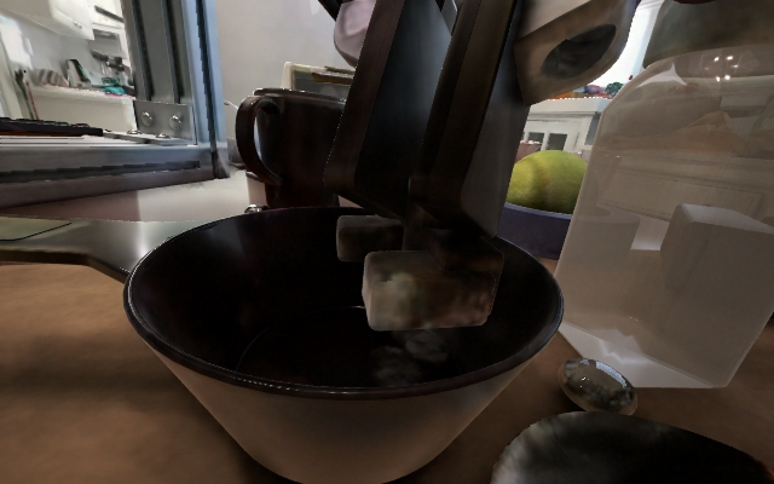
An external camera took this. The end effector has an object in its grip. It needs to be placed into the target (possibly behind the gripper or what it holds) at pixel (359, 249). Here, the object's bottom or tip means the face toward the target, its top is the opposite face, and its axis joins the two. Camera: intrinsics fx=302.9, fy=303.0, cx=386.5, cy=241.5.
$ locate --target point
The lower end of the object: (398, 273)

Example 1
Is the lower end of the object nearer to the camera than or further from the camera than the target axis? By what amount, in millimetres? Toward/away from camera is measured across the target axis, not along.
13.5 mm nearer
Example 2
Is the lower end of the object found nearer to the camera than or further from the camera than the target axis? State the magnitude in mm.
13.5 mm nearer
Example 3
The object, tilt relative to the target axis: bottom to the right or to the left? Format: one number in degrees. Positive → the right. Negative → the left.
-1
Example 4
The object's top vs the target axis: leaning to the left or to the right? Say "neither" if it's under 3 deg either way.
neither
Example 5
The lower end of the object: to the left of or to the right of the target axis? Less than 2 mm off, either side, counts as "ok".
Right
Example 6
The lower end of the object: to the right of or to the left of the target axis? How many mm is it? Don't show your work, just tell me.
9.1 mm right
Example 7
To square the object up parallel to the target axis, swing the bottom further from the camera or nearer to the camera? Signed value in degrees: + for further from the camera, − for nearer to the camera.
0
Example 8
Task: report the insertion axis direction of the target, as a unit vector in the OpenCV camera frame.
[-0.08, 0.94, 0.34]
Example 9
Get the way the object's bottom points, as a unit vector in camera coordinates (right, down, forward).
[-0.10, 0.93, 0.34]
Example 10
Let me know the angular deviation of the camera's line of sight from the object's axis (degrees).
64
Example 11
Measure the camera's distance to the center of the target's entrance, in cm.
7.6 cm
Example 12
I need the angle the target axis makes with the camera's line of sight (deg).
68
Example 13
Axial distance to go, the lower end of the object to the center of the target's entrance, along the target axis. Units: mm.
0.6 mm
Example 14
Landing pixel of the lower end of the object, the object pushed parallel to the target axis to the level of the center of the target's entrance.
(397, 276)
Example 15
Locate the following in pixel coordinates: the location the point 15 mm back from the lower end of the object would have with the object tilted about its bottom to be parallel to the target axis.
(405, 203)
